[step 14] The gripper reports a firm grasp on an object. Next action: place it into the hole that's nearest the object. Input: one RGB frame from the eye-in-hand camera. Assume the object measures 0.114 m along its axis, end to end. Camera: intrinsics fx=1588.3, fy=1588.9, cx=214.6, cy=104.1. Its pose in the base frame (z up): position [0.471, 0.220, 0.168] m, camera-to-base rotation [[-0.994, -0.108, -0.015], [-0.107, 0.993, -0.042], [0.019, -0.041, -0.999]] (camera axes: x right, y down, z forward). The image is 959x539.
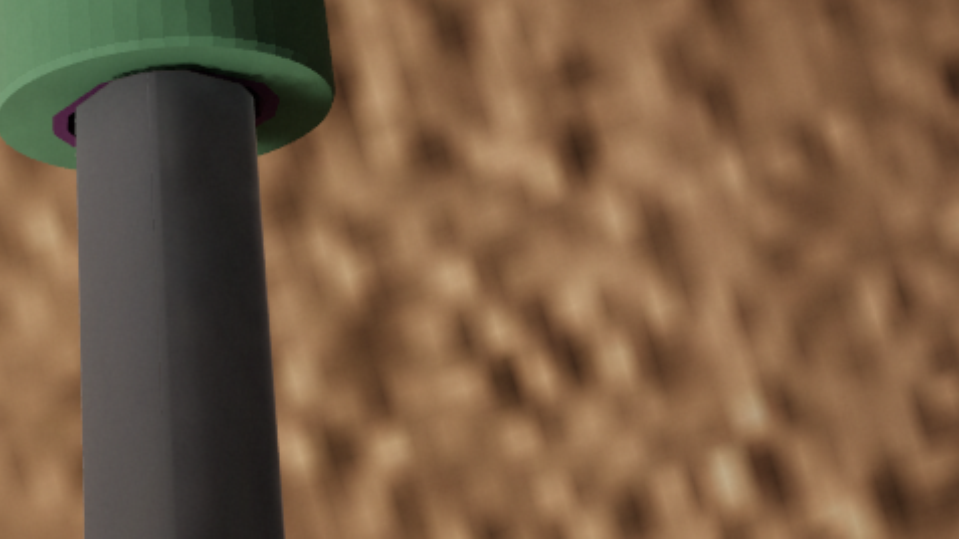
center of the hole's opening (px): (165,116)
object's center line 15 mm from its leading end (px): (173,318)
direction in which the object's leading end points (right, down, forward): [-0.06, -0.91, 0.42]
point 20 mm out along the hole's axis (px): (187,393)
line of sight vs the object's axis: 65°
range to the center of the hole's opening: 11.4 cm
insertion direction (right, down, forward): [-0.09, -0.92, 0.37]
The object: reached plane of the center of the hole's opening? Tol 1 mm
yes
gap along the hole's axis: 1 mm
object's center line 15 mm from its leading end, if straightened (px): (180,320)
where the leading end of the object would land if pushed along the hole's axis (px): (163,99)
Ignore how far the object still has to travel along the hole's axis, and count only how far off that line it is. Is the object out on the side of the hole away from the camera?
No
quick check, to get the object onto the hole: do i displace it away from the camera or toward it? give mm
away from the camera, 3 mm
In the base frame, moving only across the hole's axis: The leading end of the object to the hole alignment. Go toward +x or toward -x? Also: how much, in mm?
0 mm
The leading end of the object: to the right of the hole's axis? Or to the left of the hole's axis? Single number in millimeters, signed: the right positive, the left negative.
0
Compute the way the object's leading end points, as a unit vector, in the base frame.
[0.15, -0.91, -0.38]
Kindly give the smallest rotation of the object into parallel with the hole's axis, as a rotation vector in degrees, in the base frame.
[-3, -1, 2]
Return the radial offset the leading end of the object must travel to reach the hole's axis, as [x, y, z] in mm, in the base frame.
[-0.2, 1.0, -3.0]
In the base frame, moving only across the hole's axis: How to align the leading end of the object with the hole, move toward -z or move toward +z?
-z
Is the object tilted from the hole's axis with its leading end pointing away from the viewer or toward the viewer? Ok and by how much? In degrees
3° away
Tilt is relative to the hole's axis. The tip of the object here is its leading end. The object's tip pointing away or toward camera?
away
